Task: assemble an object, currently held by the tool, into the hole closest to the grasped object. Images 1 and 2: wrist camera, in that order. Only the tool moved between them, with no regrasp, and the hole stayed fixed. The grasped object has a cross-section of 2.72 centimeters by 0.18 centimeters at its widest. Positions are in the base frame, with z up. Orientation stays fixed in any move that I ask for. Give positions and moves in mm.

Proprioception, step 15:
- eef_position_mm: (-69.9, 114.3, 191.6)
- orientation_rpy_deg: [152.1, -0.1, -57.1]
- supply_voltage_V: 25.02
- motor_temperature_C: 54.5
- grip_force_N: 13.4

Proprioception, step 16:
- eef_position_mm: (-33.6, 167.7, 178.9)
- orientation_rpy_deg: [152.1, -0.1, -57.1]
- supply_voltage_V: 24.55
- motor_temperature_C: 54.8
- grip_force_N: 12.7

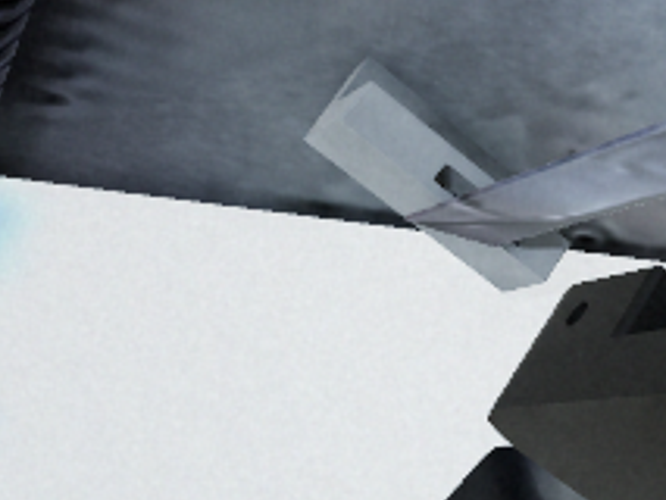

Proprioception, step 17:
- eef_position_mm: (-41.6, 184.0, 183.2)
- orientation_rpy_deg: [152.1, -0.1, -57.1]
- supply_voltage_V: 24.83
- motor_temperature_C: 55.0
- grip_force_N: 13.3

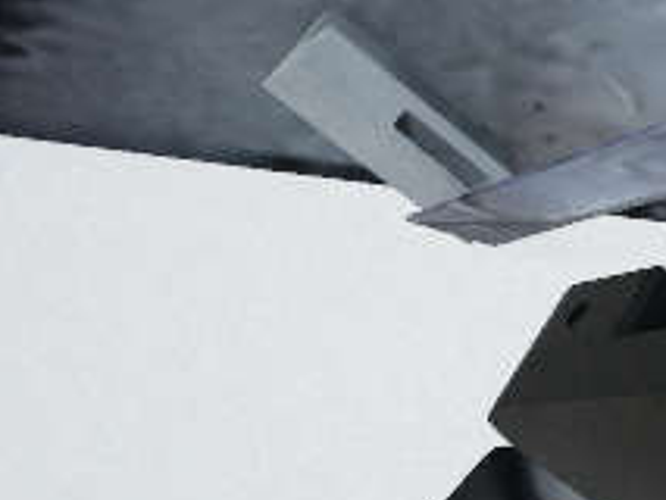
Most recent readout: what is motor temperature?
55.0 C

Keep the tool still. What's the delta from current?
(0.0, 0.0, 0.0)
